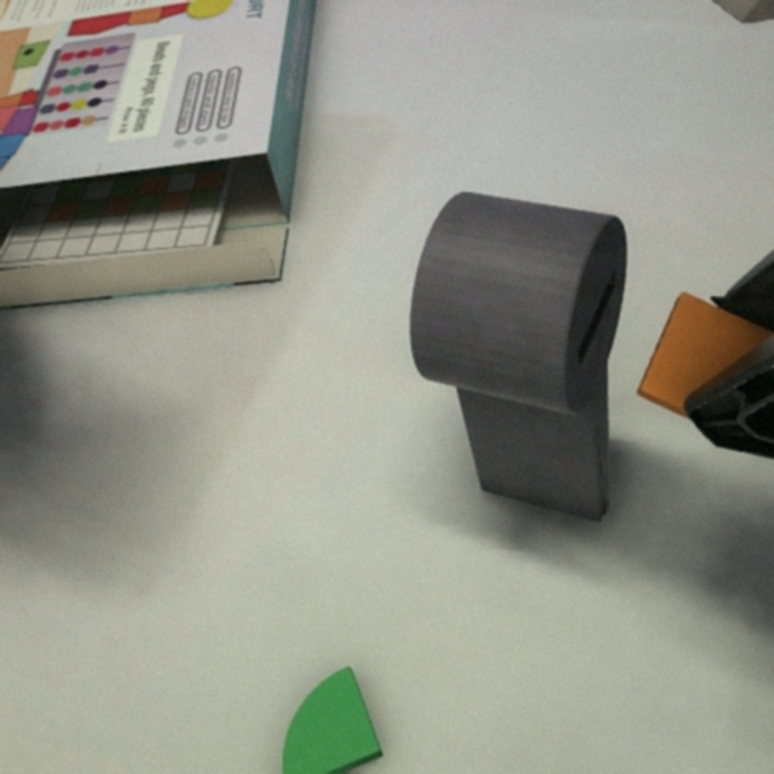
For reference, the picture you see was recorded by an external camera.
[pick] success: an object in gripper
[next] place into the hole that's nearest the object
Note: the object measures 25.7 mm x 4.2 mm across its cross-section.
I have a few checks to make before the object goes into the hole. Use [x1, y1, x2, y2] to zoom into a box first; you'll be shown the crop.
[534, 230, 774, 470]
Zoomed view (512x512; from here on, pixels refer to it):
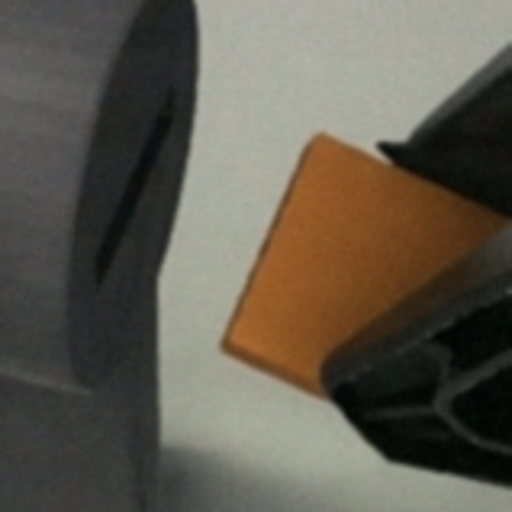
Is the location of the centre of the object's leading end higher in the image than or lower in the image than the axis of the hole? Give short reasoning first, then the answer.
Leading end at [267, 239], hole at [136, 185]
Gap along the axis ≈ 15.3 mm
Pushed straight in, it lands at [125, 210]
Its miss has a component of 27.5 px down in the image
Scale that way ≈ 9.37 px/mm
Offset = 27.5 / 9.37 = 2.9 mm
So: Lower
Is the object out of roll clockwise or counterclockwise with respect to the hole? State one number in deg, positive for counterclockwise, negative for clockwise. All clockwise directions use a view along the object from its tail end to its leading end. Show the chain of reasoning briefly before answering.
Across its leading end, its midline runs from [221, 346] to [311, 135]
Matched to the hole, that would run from [233, 331] to [299, 152]
So it's rolled about 17° counterclockwise
So: 17
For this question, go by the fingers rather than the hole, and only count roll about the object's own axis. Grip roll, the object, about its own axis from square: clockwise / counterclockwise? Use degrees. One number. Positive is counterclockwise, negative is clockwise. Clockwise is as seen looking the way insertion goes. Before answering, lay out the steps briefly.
Across its leading end, its midline runs from [221, 346] to [311, 135]
Square in the fingers, that would run from [231, 334] to [301, 149]
So it's rolled about 14° counterclockwise
So: 14
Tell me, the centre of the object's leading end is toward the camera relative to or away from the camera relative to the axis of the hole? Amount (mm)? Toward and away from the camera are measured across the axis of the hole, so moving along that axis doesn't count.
Toward, 2.2 mm
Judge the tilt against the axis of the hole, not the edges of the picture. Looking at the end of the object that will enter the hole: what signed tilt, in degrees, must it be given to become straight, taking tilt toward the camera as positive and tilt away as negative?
-18°
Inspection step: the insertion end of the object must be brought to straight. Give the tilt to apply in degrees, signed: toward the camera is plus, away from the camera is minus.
-18°
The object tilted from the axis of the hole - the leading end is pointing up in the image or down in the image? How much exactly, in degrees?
Up, 14 degrees
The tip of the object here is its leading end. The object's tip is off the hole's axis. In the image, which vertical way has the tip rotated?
Up
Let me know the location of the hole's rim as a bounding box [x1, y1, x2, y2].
[94, 79, 175, 295]
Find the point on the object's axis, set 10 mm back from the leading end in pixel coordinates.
[355, 280]
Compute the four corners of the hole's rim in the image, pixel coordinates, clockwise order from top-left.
[174, 79], [175, 116], [96, 295], [94, 259]
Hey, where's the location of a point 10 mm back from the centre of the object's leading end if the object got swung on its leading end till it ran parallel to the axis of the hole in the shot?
[363, 259]
